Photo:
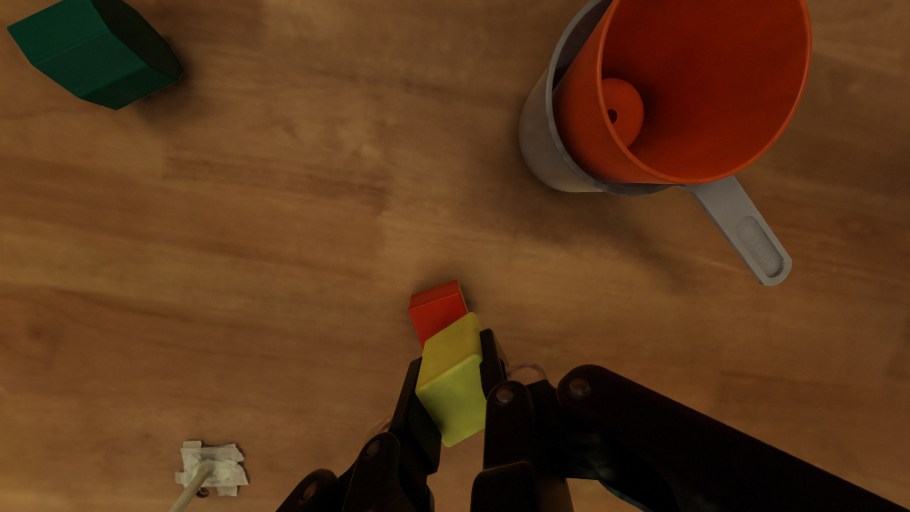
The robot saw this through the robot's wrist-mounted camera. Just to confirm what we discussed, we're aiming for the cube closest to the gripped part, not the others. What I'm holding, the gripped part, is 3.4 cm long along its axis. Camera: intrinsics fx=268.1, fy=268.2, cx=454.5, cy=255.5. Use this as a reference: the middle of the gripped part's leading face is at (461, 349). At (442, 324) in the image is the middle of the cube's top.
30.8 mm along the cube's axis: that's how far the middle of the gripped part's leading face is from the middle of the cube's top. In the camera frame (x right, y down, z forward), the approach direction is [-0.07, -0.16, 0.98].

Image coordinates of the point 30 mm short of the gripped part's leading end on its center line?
(461, 395)

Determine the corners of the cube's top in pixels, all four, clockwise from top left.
(406, 309), (459, 291), (476, 339), (425, 357)

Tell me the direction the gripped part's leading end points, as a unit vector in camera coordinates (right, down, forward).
[0.01, -0.24, 0.97]

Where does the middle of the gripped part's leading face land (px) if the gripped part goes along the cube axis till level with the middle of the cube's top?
(456, 323)

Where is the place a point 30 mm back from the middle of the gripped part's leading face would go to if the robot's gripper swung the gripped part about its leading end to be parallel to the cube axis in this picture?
(468, 389)

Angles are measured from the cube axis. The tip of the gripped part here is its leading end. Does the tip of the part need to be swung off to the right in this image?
No.

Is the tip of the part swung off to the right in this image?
Yes.

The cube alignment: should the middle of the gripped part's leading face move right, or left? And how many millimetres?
Left, 8 mm

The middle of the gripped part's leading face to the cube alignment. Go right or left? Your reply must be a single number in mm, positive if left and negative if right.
8

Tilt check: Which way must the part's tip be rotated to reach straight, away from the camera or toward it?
The tip must be rotated 4° away from the camera.

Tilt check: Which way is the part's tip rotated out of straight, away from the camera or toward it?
The tip is rotated 4° toward the camera.
